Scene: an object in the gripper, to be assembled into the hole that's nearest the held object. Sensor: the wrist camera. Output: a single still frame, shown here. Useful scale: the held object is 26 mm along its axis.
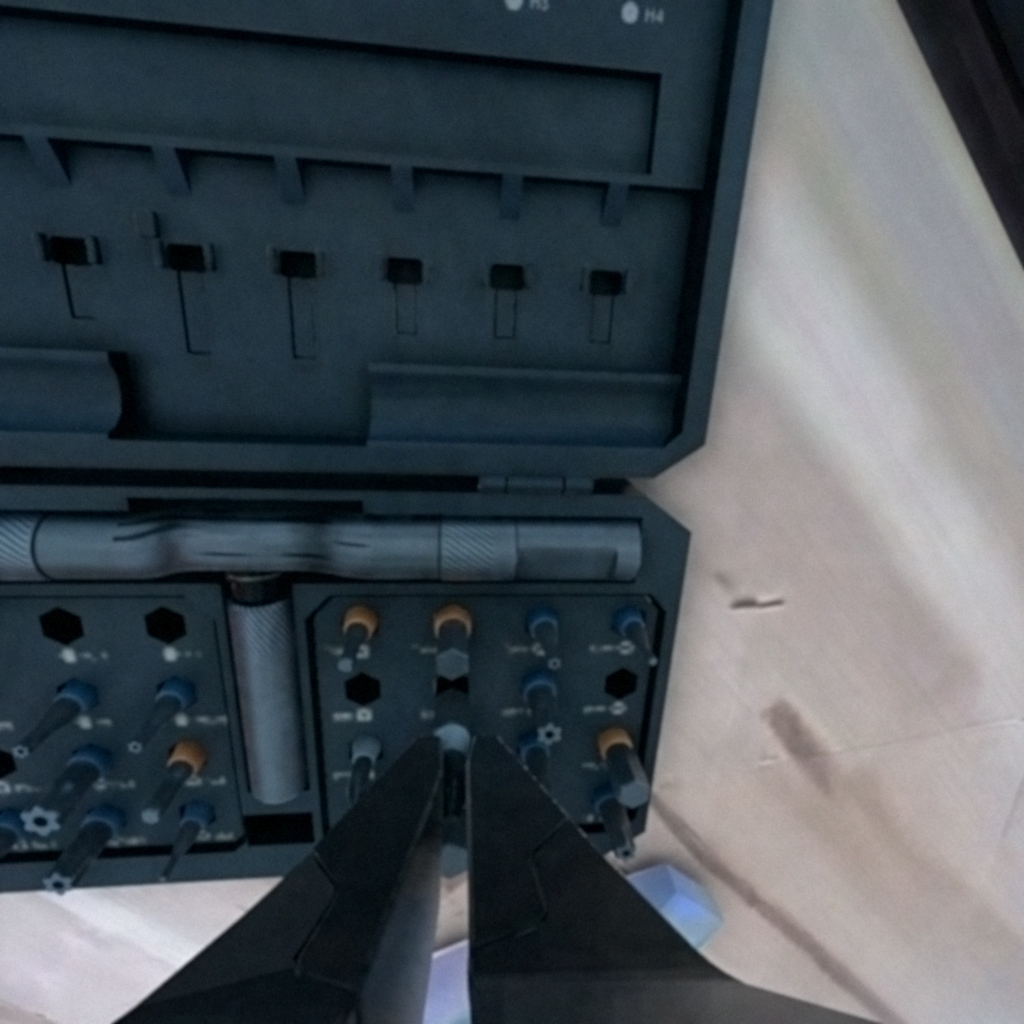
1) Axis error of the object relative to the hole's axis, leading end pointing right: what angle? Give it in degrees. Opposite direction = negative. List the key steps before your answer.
Leading end at (452, 702)
20 mm back along its center line: (451, 787)
If it were straight, that would be at (450, 785)
The difference has a component of 0.5 px right
At about 6.56 px/mm, that's 0.5 / 6.56 = 0.1 mm
Its tail end leans asin(0.1 / 20) = 0° that way
Answer: 0
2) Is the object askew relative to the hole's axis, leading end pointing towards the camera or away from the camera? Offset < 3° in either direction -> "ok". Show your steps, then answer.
Leading end at (452, 702)
20 mm back along its center line: (451, 787)
If it were straight, that would be at (450, 785)
The difference has a component of 1.8 px away from the camera
At about 5.2 px/mm, that's 1.8 / 5.2 = 0.3 mm
Its tail end leans asin(0.3 / 20) = 1° that way, so its leading end points towards the camera
Answer: ok
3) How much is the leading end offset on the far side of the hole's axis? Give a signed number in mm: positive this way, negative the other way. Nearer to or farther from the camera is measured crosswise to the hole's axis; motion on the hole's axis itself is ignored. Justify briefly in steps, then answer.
Leading end at (452, 702), hole at (452, 687)
Gap along the axis ≈ 8.6 mm
Pushed straight in, it lands at (452, 675)
Its miss has a component of 12.4 px towards the camera
Scale that way ≈ 4.18 px/mm
Offset = 12.4 / 4.18 = 3.0 mm
Answer: -3.0
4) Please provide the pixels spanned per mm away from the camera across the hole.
4.1
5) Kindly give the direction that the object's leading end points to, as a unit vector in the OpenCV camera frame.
[-0.10, -0.32, 0.94]
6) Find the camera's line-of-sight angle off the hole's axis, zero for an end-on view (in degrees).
36
